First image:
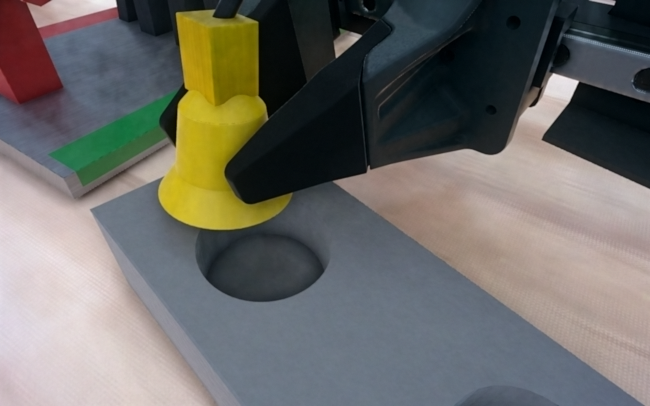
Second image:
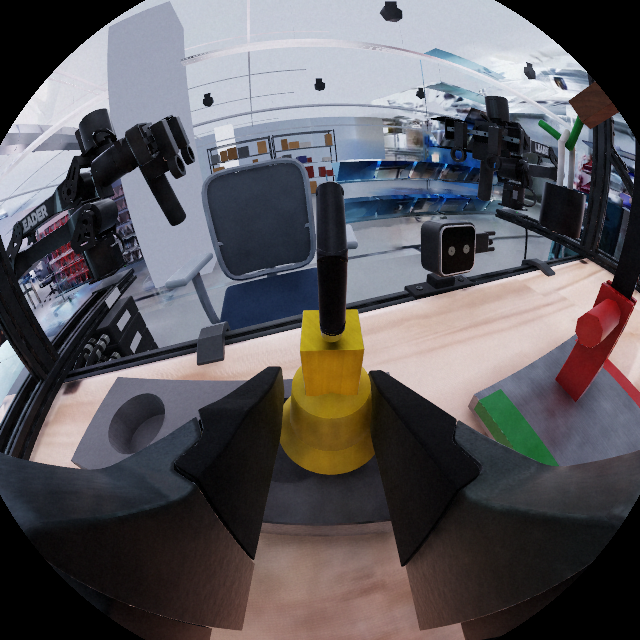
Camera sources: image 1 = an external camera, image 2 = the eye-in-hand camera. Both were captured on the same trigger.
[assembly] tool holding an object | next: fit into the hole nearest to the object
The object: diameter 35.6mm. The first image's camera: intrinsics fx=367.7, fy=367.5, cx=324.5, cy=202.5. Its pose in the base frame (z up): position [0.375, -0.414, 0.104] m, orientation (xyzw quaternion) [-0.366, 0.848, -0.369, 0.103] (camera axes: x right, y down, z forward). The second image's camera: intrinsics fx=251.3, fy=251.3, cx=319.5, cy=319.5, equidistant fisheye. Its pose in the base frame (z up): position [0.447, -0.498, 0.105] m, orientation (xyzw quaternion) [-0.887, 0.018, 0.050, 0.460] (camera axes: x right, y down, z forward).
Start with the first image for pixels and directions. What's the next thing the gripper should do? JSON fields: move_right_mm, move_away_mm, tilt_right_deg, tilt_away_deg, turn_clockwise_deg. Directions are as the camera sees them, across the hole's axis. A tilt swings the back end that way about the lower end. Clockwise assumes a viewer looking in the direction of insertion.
{"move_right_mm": 8.8, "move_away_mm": -13.6, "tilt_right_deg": -2, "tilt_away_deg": -7, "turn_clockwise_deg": 0}
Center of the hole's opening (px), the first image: [265, 241]
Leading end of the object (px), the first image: [228, 186]
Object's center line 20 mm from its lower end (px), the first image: [224, 120]
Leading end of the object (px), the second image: [331, 423]
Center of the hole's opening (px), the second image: [288, 436]
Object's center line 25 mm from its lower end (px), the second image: [331, 380]
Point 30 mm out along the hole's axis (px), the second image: [266, 384]
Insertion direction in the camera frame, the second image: [0.11, 0.81, 0.57]
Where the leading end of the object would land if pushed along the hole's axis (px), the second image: [332, 435]
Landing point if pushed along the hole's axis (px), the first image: [231, 208]
